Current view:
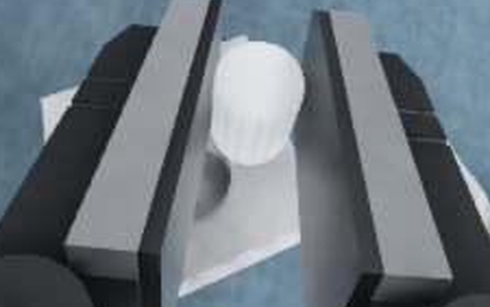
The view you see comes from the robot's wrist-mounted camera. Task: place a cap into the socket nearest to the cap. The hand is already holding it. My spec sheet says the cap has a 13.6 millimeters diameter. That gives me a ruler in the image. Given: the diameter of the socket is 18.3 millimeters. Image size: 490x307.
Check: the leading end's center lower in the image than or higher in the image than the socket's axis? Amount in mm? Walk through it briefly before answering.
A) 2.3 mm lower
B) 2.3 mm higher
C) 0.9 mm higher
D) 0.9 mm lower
Leading end at [249, 129], socket at [189, 175]
Gap along the axis ≈ 24.3 mm
Pushed straight in, it lands at [248, 166]
Its miss has a component of 10.6 px toward the top of the picture
Scale that way ≈ 4.69 px/mm
Offset = 10.6 / 4.69 = 2.3 mm
Answer: B

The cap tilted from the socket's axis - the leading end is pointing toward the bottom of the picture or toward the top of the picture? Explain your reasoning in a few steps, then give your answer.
Leading end at [249, 129]
10 mm back along its center line: [254, 102]
If it were straight, that would be at [250, 108]
The difference has a component of 5.8 px toward the top of the picture
At about 5.98 px/mm, that's 5.8 / 5.98 = 1.0 mm
Its tail end leans asin(1.0 / 10) = 6° that way, so its leading end points toward the bottom of the picture
Answer: Down
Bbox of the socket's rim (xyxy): [146, 134, 231, 222]
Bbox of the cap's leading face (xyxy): [211, 95, 287, 167]
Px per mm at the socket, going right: 4.6
